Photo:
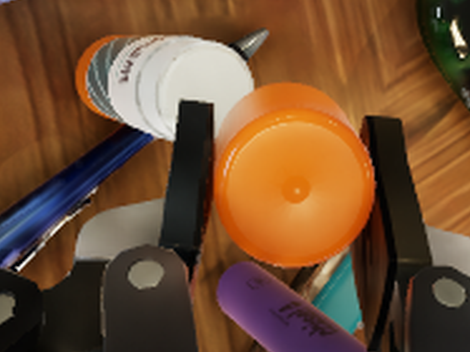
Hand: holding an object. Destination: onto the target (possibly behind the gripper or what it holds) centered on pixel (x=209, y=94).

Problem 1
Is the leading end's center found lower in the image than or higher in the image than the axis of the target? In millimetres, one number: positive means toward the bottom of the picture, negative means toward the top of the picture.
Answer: 7.5

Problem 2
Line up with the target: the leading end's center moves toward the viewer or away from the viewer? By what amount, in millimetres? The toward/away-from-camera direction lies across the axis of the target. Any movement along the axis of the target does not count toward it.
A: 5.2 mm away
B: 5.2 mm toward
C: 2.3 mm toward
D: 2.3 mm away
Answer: B

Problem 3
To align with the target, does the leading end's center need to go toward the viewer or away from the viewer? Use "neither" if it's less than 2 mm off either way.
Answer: Toward

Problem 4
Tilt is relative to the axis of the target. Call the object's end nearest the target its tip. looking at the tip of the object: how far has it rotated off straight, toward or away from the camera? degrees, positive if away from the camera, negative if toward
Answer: +16°

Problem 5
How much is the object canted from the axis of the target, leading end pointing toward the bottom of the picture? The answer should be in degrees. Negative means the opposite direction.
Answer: -12

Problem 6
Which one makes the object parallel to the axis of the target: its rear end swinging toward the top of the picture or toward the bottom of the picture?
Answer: Up
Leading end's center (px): (285, 151)
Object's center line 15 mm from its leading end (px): (293, 173)
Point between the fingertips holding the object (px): (285, 147)
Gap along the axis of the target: 37.4 mm
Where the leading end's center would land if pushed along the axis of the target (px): (220, 131)
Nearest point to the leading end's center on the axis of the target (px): (271, 107)
